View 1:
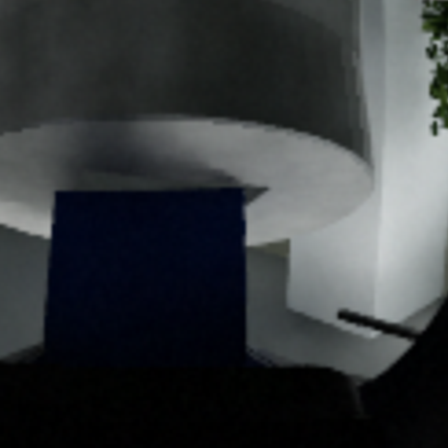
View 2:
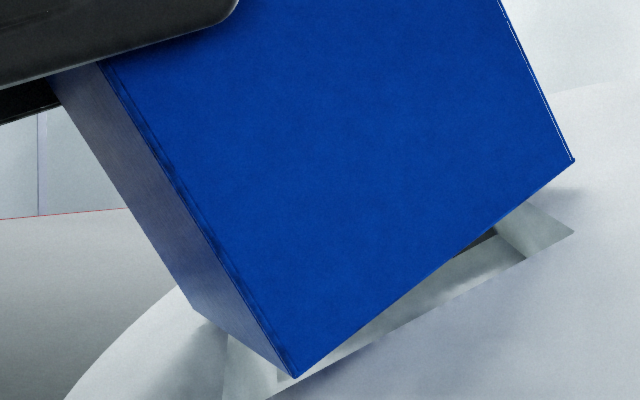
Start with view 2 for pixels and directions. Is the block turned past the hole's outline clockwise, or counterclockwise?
counterclockwise
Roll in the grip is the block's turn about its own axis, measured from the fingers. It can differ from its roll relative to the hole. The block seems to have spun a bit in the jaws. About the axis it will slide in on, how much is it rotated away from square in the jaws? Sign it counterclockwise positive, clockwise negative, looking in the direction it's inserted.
8°
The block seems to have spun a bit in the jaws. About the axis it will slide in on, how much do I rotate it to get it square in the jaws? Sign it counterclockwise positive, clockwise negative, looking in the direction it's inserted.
-8°
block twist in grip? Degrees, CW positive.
-8°
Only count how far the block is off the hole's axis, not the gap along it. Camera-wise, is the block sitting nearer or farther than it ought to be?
farther
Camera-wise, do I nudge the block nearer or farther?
nearer
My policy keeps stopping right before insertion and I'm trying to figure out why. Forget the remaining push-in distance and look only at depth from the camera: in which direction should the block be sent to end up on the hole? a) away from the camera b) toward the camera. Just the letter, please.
b
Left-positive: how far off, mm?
-0.7 mm
